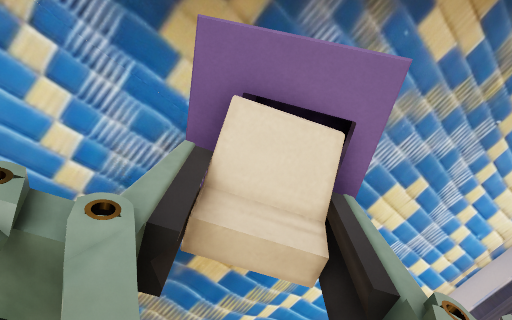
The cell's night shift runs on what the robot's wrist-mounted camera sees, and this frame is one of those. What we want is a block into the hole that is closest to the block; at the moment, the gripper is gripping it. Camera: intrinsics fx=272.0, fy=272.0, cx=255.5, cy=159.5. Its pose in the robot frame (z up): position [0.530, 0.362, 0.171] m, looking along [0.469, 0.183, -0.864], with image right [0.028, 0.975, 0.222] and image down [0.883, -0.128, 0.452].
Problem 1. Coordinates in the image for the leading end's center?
(269, 164)

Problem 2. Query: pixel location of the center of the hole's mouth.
(283, 159)

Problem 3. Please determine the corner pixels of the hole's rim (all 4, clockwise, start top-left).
(243, 92), (357, 122), (320, 221), (226, 188)

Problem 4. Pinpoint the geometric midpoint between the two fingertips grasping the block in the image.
(262, 189)

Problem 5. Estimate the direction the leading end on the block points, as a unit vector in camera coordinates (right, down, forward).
[0.03, -0.37, 0.93]

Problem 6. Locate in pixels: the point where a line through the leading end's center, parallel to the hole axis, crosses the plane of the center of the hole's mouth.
(275, 157)

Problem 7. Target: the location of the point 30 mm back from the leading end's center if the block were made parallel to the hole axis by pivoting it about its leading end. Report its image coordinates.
(247, 195)

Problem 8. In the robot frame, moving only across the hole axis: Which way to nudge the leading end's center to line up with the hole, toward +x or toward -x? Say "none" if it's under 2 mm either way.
none

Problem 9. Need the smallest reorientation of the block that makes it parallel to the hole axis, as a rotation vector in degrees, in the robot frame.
[16, -2, 1]

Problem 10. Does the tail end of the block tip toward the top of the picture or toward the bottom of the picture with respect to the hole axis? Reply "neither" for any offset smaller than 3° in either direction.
neither

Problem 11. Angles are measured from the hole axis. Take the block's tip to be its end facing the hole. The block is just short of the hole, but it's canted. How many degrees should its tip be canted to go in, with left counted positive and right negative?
-16°

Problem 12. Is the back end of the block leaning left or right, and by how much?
Right, 16°

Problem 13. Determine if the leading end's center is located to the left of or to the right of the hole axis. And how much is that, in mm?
Left, 4.0 mm

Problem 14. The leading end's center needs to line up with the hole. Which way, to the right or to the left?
Right

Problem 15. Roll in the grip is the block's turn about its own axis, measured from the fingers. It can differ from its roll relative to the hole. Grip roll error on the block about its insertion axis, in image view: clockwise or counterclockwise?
counterclockwise

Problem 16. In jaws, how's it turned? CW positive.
-2°

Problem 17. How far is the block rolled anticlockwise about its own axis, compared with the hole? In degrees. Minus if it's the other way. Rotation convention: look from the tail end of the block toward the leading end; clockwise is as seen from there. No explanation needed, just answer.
-7

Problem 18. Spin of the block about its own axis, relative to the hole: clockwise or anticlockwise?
Clockwise

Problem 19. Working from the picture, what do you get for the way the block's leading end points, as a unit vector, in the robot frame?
[0.11, 0.25, -0.96]
